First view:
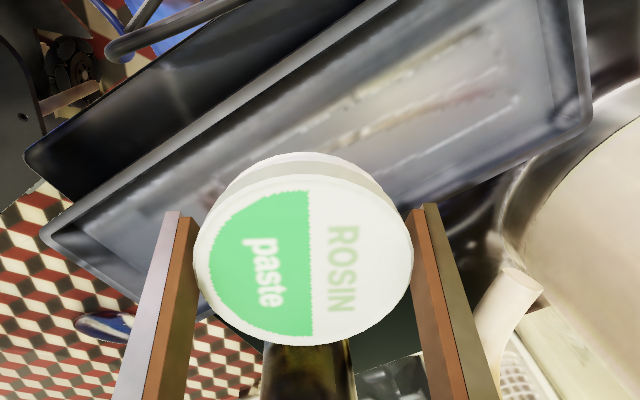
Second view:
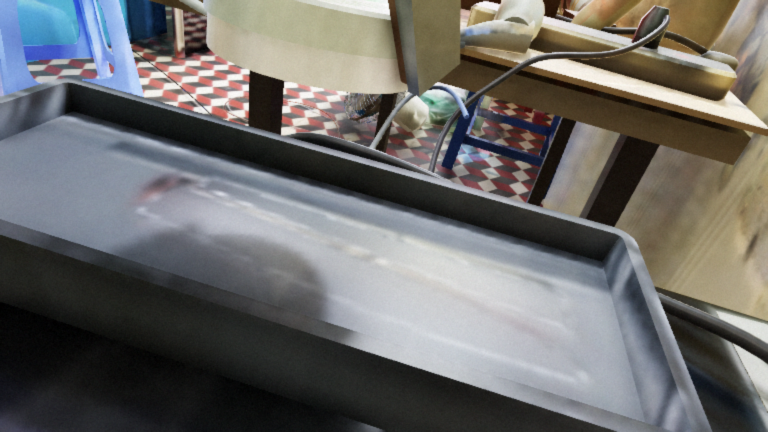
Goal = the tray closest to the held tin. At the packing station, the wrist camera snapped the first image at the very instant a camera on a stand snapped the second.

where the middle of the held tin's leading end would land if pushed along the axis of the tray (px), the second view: (301, 200)
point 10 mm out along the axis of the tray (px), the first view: (303, 193)
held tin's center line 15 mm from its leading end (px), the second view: (323, 3)
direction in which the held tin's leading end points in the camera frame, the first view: [-0.04, -0.48, 0.88]
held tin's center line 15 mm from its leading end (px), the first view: (305, 267)
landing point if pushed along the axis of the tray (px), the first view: (302, 168)
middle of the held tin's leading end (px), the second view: (315, 59)
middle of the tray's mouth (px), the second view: (284, 205)

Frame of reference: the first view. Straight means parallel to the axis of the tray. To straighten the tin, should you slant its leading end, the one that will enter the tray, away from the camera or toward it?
toward

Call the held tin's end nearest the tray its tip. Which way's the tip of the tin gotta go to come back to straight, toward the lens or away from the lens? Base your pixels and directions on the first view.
Toward
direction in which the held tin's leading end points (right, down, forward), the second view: [-0.21, 0.85, 0.48]

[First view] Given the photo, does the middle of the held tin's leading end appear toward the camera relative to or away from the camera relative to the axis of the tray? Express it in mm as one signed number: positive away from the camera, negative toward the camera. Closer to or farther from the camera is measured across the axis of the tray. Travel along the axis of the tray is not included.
-7.2
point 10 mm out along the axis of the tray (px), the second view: (286, 179)

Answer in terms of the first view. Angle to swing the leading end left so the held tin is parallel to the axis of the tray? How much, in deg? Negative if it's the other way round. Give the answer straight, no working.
1
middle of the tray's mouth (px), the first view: (302, 182)
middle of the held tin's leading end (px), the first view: (305, 237)

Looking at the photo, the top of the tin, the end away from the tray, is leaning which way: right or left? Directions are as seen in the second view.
right

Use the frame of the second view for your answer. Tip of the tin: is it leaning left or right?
Left.
